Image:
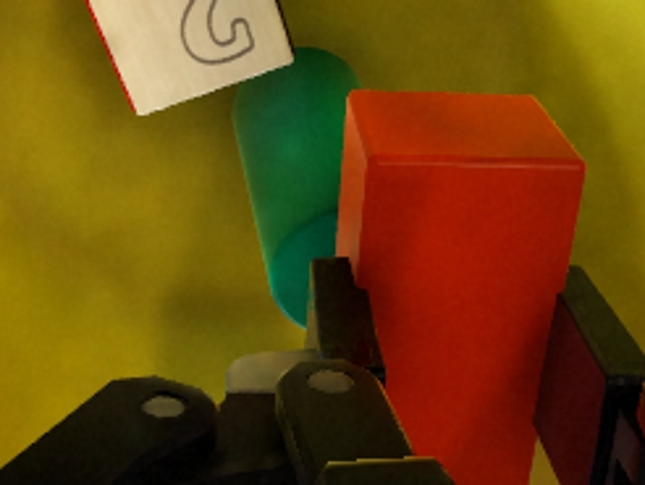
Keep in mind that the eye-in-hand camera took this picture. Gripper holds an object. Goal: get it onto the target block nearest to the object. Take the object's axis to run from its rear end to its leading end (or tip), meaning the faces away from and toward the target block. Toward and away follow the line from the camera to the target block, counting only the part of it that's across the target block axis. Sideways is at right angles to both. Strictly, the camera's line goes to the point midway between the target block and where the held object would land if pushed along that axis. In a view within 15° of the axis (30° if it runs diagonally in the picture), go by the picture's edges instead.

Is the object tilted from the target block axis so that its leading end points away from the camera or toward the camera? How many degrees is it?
Away, 12°

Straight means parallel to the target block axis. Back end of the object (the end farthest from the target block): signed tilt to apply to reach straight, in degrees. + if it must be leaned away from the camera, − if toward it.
12°

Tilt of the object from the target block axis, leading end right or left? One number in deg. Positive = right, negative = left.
2

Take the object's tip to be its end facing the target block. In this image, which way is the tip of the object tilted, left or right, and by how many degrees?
Right, 2 degrees

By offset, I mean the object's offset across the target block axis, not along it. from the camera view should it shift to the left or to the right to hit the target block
to the left

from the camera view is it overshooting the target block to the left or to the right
to the right

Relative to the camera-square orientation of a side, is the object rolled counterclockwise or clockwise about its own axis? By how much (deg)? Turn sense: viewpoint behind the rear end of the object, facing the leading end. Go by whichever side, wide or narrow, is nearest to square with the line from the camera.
Clockwise, 22°

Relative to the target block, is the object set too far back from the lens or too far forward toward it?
Too far forward toward the lens, 3.0 mm.

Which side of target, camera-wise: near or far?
Near.
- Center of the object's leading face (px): [421, 266]
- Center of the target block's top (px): [351, 274]
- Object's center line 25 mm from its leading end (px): [445, 342]
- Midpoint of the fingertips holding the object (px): [435, 324]
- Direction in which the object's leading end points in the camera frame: [0.00, -0.47, 0.89]
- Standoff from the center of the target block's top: 8.2 mm
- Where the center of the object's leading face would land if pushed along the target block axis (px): [409, 238]
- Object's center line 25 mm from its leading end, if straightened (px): [461, 365]
